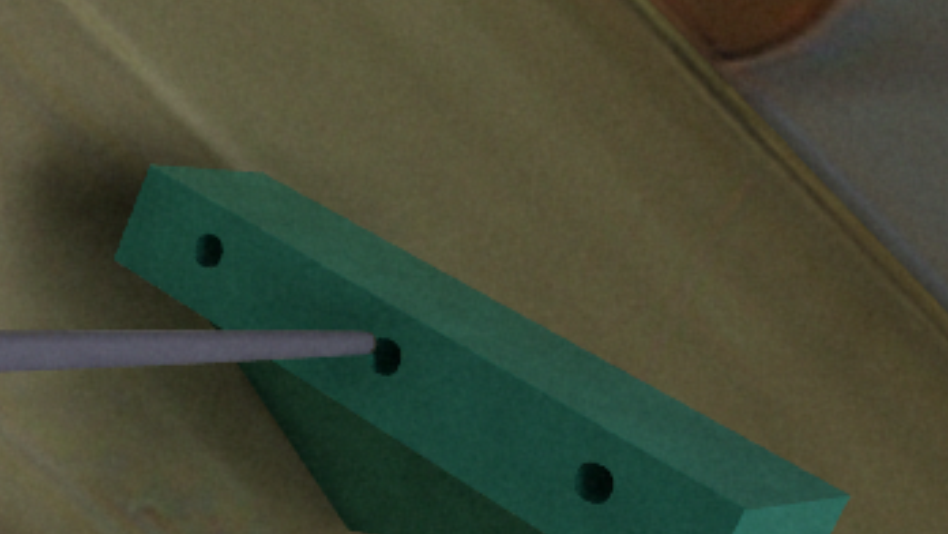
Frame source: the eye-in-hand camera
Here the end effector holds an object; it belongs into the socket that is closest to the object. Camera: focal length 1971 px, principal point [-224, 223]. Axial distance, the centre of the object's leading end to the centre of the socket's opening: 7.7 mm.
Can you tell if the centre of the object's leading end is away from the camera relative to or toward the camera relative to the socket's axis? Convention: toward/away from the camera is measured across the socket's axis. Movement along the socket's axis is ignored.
toward

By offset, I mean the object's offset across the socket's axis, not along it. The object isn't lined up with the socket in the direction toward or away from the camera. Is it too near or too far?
Too near

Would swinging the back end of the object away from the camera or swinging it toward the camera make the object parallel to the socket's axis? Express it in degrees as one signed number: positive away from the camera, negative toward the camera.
0.3

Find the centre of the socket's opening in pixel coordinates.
[384, 356]

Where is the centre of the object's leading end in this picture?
[367, 342]

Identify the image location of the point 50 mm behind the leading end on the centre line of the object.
[183, 347]

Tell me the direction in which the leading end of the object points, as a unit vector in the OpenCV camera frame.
[0.76, 0.03, 0.64]

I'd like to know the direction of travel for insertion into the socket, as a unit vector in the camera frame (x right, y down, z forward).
[0.77, 0.03, 0.64]

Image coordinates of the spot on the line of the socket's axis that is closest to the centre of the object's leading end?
[359, 357]

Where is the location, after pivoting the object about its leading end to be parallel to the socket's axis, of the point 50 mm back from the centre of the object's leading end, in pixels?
[181, 346]

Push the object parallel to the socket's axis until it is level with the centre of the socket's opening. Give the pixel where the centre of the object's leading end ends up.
[392, 342]

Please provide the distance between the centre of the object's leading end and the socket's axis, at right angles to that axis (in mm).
3.1 mm
